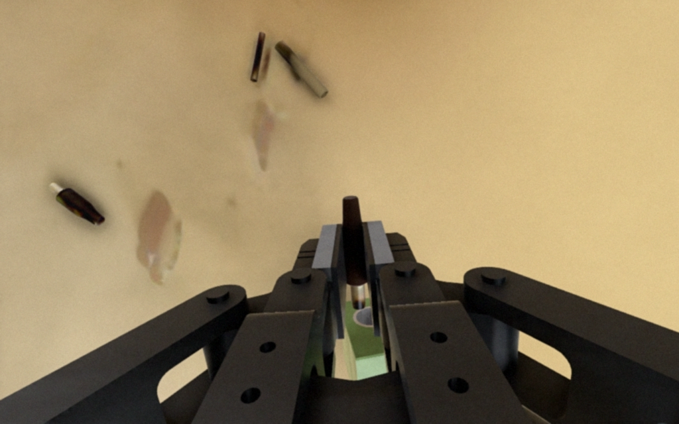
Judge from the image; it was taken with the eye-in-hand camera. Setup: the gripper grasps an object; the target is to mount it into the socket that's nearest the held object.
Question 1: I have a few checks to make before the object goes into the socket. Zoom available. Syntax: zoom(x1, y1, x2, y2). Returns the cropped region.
zoom(290, 210, 450, 370)
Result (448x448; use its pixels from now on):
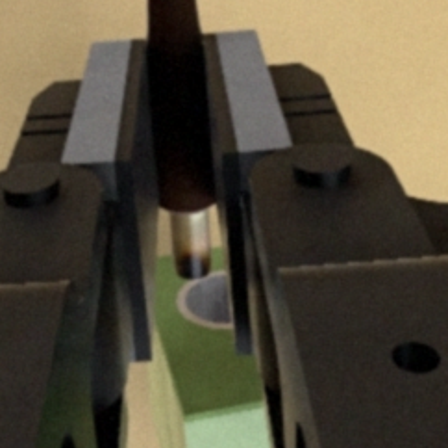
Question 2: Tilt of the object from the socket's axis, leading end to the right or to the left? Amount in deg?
0 degrees
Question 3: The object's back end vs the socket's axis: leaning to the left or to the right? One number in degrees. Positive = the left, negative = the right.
0
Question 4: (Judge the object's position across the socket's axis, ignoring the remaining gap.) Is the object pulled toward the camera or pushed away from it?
pulled
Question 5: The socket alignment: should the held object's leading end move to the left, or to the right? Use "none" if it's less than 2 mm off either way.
Right
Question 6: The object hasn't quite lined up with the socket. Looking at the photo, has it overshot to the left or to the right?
It has overshot to the left.
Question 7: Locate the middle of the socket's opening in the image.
(225, 298)
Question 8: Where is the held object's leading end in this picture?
(193, 269)
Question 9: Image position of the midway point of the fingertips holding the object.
(179, 128)
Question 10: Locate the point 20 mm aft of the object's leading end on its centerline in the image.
(182, 136)
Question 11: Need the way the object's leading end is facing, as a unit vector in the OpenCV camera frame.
[0.09, 0.95, 0.30]
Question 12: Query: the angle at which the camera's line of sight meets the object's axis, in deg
57
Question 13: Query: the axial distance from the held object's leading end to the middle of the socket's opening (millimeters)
6.2
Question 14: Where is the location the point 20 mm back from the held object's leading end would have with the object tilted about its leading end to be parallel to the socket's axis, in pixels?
(182, 136)
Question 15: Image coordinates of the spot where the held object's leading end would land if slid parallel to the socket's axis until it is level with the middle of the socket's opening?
(196, 308)
